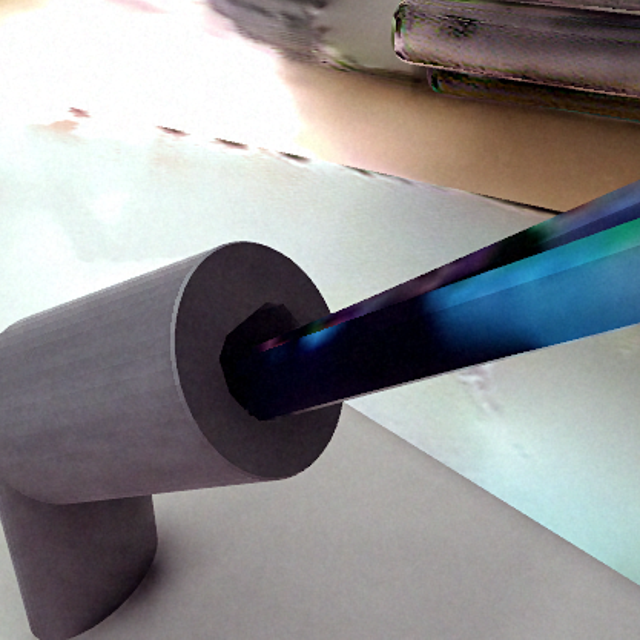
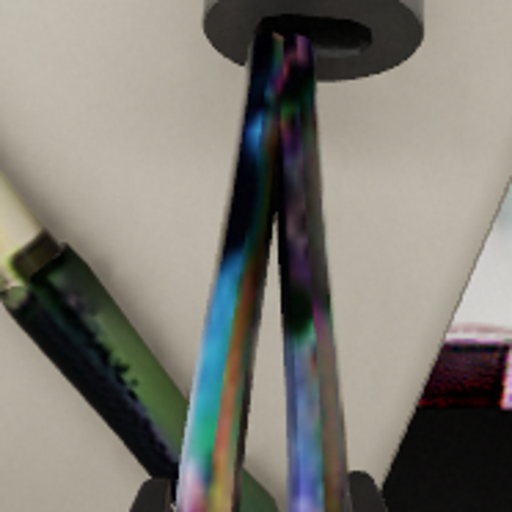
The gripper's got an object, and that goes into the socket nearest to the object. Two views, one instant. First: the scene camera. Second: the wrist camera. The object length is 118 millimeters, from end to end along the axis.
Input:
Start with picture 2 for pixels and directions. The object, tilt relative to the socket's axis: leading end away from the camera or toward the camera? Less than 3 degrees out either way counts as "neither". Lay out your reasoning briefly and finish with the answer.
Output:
If it were straight, the object would be seen about 64° from end-on
It's seen about 58° from end-on
Its tail end leans 64 - 58 = 6° toward the camera, so its leading end points away from the camera
Final answer: Away
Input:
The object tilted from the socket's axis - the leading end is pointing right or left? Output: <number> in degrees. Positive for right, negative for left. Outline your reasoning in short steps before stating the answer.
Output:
Leading end at (282,49)
50 mm back along its center line: (271,329)
If it were straight, that would be at (269,334)
The difference has a component of 1.9 px right
At about 6.37 px/mm, that's 1.9 / 6.37 = 0.3 mm
Its tail end leans asin(0.3 / 50) = 0° that way
Final answer: 0
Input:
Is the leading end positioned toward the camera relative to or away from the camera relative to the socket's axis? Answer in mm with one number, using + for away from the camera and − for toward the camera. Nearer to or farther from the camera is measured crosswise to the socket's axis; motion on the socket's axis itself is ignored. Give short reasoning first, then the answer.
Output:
Picture 2: leading end at (282,49), socket at (313,36)
Picture 1: leading end at (262,383), socket at (267,357)
Let g be the gap along the axis, d the offset away from picture 2's camera, and s the offset to the right in picture 2
s ≈ -5.4 mm
In picture 2 it looks 2.3 mm out along the axis: 0.89 g + 0.46 d + 0.01 s = 2.3
In picture 1 it looks 3.8 mm across the axis (down is positive): 0.9 d - 0.43 s = 3.8
Solving: g = 1.8 mm, d = 1.6 mm
Final answer: 1.6
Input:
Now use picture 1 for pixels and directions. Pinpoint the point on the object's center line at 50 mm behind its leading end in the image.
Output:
(539,285)
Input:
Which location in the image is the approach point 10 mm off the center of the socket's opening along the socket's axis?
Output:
(313,346)
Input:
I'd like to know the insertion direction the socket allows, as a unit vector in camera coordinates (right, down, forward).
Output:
[-0.72, 0.20, 0.66]
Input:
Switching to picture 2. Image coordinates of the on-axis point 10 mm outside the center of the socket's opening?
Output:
(311,90)
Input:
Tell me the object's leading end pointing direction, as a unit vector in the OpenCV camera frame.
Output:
[0.01, -0.94, 0.33]
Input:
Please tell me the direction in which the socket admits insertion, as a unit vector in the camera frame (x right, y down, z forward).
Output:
[0.02, -0.97, 0.24]
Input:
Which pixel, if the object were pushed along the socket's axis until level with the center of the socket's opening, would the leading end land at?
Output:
(282,39)
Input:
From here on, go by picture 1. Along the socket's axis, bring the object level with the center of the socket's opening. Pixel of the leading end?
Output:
(254,385)
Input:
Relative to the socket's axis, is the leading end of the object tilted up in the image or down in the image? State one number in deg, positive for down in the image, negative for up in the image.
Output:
5
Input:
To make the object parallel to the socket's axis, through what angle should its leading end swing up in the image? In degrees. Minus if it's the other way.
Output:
5
